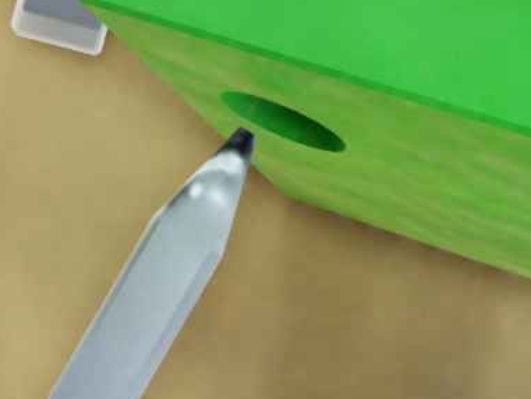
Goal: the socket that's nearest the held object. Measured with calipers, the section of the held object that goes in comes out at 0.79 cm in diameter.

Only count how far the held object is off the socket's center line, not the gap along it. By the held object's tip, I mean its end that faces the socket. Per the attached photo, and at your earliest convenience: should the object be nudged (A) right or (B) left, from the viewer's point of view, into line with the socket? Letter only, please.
A
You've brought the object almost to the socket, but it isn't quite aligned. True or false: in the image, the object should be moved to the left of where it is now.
False
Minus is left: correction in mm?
2.8 mm
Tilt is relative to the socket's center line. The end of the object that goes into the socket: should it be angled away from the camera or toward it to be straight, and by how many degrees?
Away from the camera, 5°
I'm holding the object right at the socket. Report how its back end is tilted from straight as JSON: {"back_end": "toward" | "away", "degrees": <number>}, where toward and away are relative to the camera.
{"back_end": "away", "degrees": 5}
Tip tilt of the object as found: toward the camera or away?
As found, the tip is tilted 5° toward the camera.
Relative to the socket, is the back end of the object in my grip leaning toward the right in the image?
No
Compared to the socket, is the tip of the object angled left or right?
Right.
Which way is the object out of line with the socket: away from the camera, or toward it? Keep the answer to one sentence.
It is out of line toward the camera.
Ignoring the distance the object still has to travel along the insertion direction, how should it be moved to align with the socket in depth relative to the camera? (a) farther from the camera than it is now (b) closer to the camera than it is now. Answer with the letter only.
a
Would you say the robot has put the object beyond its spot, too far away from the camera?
No
